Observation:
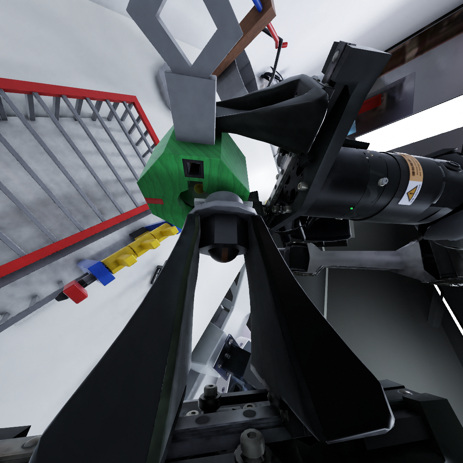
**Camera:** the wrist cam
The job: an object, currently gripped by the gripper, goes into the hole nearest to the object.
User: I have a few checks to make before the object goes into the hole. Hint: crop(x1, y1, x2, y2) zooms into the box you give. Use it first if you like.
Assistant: crop(130, 110, 320, 300)
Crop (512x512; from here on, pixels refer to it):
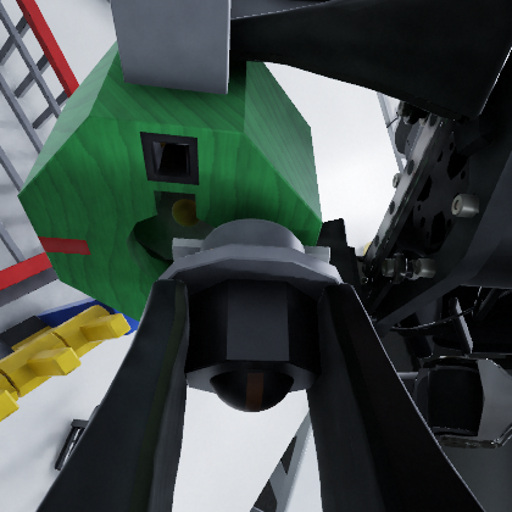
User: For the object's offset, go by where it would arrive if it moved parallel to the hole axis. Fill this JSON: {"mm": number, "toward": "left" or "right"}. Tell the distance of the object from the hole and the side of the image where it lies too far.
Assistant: {"mm": 16.6, "toward": "right"}
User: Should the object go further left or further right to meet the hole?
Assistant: left
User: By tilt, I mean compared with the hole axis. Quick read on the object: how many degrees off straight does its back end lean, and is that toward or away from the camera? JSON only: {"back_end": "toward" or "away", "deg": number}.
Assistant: {"back_end": "away", "deg": 10}
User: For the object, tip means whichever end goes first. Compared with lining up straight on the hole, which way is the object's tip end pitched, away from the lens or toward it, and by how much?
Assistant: Toward the lens, 10°
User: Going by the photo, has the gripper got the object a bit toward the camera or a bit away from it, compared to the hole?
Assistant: A bit toward the camera, 8.8 mm.
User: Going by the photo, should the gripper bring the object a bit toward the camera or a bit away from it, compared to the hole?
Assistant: A bit away from the camera, 8.8 mm.
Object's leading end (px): (252, 247)
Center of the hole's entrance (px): (181, 253)
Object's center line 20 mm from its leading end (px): (252, 326)
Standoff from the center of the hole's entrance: 3.7 mm
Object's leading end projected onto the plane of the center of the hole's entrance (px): (252, 235)
